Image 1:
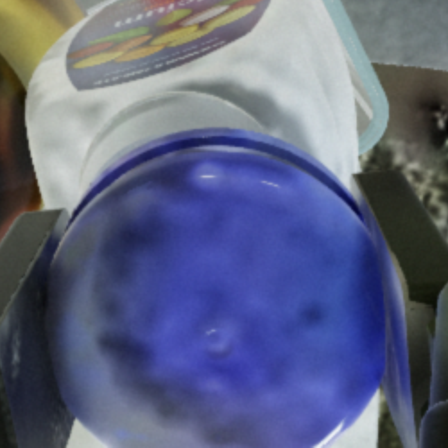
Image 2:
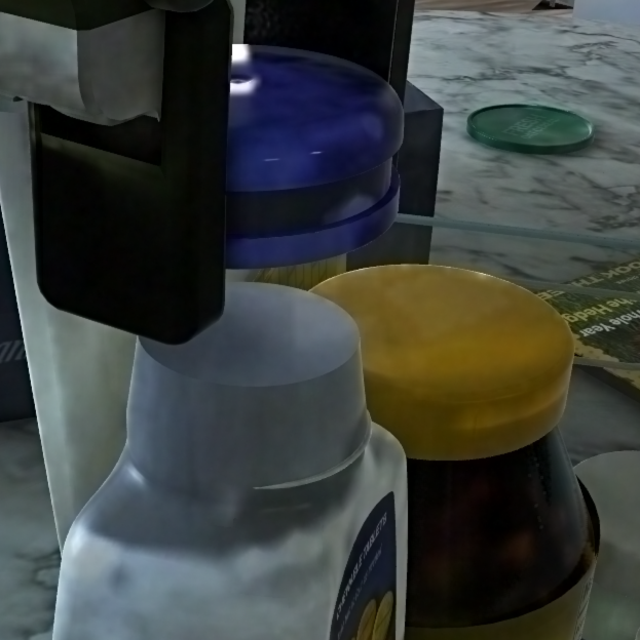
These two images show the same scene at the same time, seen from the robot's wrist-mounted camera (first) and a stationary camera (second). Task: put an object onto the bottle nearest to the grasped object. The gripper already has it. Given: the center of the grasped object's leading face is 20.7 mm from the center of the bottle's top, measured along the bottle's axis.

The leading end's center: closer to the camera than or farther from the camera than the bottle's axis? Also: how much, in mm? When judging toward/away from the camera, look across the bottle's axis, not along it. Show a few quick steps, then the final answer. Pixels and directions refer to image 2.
Image 2: leading end at (236, 202), bottle at (248, 329)
Image 1: leading end at (217, 279), bottle at (181, 230)
Let g be the gap along the axis, d the offset away from image 2's camera, and s the offset to the right in image 2
s ≈ -1.8 mm
In image 2 it looks 15.7 mm out along the axis: 0.88 g + 0.48 d = 15.7
In image 1 it looks 5.0 mm across the axis (right is positive): -0.71 d - 0.7 s = 5.0
Solving: g = 20.7 mm, d = -5.3 mm
Answer: Closer, 5.3 mm
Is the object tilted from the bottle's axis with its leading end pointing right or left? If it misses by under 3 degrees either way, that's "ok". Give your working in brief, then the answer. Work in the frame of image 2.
Leading end at (236, 202)
10 mm back along its center line: (237, 125)
If it were straight, that would be at (237, 125)
The difference has a component of 0.7 px left
At about 8.3 px/mm, that's 0.7 / 8.3 = 0.1 mm
Its rear end leans asin(0.1 / 10) = 1° that way, so its leading end points right
Answer: ok
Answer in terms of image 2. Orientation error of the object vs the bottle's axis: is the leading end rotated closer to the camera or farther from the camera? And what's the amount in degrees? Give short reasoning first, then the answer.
Leading end at (236, 202)
10 mm back along its center line: (237, 125)
If it were straight, that would be at (237, 125)
The difference has a component of 0.4 px farther from the camera
At about 2.78 px/mm, that's 0.4 / 2.78 = 0.1 mm
Its rear end leans asin(0.1 / 10) = 1° that way, so its leading end points closer to the camera
Answer: Closer, 1 degree
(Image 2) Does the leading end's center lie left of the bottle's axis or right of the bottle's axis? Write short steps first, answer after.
Leading end at (236, 202), bottle at (248, 329)
Gap along the axis ≈ 20.7 mm
Pushed straight on, it lands at (234, 347)
Its miss has a component of 13.7 px left
Scale that way ≈ 7.42 px/mm
Offset = 13.7 / 7.42 = 1.8 mm
Answer: Left
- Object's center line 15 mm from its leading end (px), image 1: (217, 340)
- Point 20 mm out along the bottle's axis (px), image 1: (176, 290)
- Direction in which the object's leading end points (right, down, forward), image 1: [0.00, -0.25, 0.97]
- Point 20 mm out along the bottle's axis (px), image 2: (251, 192)
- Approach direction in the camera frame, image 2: [-0.02, 0.86, 0.51]
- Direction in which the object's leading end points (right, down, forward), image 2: [-0.01, 0.87, 0.49]
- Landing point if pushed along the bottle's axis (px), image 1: (216, 218)
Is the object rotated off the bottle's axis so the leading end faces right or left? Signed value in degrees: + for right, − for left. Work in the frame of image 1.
0
